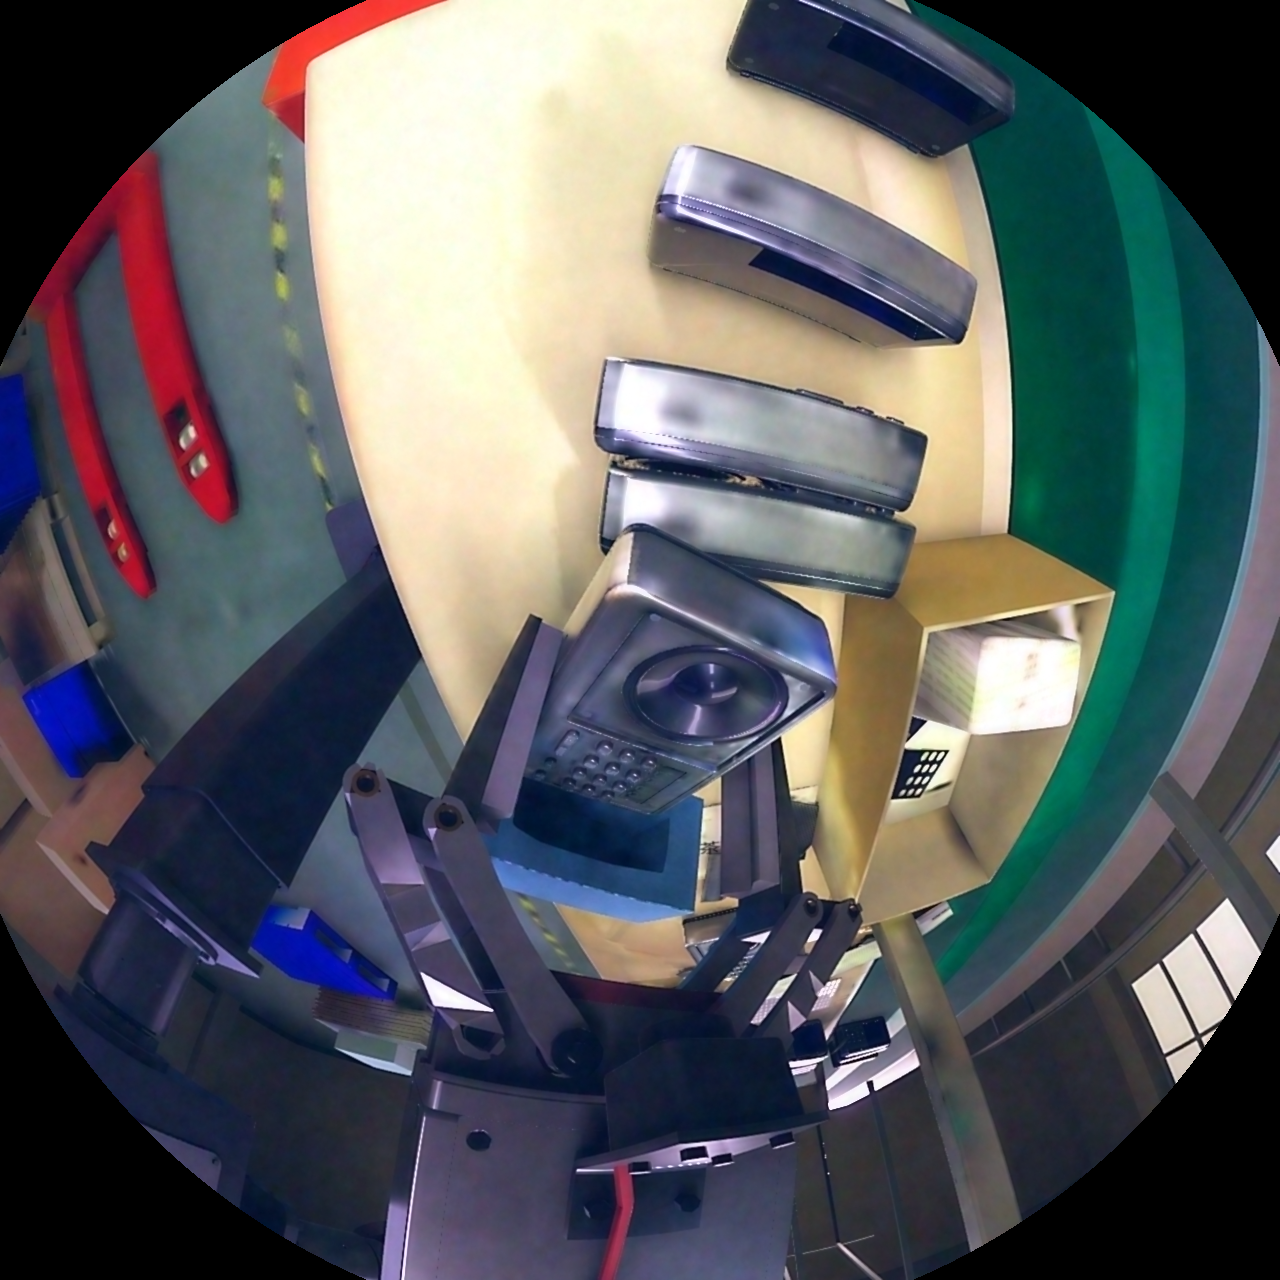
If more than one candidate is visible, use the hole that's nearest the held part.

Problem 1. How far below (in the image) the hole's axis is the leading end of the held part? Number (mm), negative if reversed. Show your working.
Leading end at [585, 768], hole at [597, 822]
Gap along the axis ≈ 13.1 mm
Pushed straight in, it lands at [573, 778]
Its miss has a component of 39.2 px up in the image
Scale that way ≈ 2.11 px/mm
Offset = 39.2 / 2.11 = 18.6 mm
So: -18.6
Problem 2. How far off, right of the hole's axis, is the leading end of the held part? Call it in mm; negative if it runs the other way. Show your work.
Leading end at [585, 768], hole at [597, 822]
Gap along the axis ≈ 13.1 mm
Pushed straight in, it lands at [573, 778]
Its miss has a component of 26.1 px left
Scale that way ≈ 2.15 px/mm
Offset = 26.1 / 2.15 = 12.1 mm
So: -12.1
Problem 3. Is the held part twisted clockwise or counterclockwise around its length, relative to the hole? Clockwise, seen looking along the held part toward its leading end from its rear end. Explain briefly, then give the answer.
Across its leading end, its midline runs from [513, 742] to [651, 789]
Matched to the hole, that would run from [514, 740] to [651, 791]
So it's rolled about 2° counterclockwise
So: counterclockwise
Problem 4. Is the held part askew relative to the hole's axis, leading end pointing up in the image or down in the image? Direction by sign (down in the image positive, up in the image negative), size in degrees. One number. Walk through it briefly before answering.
Leading end at [585, 768]
50 mm back along its center line: [639, 713]
If it were straight, that would be at [642, 715]
The difference has a component of 1.7 px up in the image
At about 2.54 px/mm, that's 1.7 / 2.54 = 0.7 mm
Its rear end leans asin(0.7 / 50) = 1° that way, so its leading end points down in the image
So: 1
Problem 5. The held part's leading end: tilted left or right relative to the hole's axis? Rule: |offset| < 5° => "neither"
neither
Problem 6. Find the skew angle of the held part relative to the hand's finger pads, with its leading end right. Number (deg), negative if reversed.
0
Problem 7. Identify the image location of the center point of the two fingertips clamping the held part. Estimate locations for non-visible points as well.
[652, 668]
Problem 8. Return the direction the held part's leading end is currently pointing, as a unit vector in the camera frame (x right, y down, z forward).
[-0.45, 0.58, 0.68]
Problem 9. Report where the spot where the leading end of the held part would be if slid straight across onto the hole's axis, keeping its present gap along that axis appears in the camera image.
[609, 814]
